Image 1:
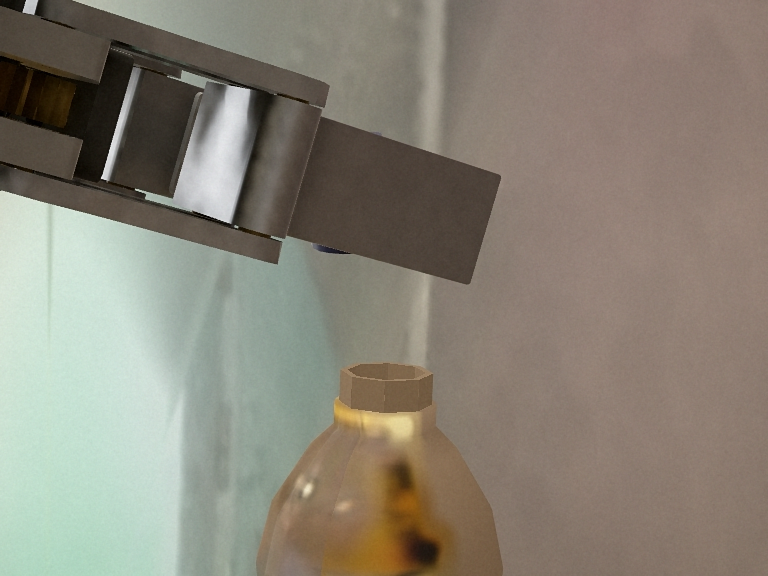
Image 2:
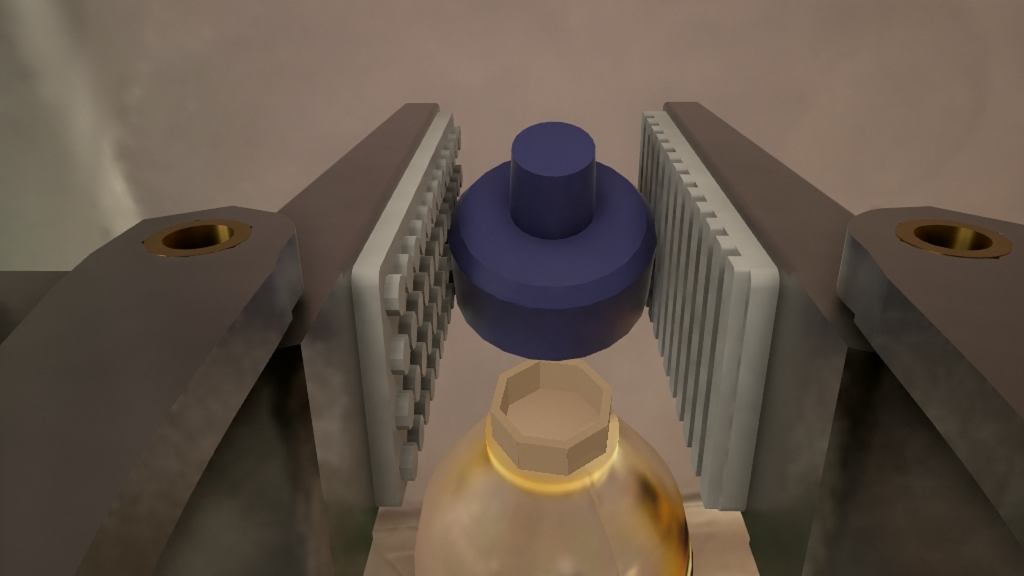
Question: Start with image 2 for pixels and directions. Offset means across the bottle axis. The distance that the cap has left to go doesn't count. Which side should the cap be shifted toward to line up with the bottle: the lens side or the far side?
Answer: the far side
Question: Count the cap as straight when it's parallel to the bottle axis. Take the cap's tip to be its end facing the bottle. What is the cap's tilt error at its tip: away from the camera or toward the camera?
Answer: The tip is off by 10° away from the camera.
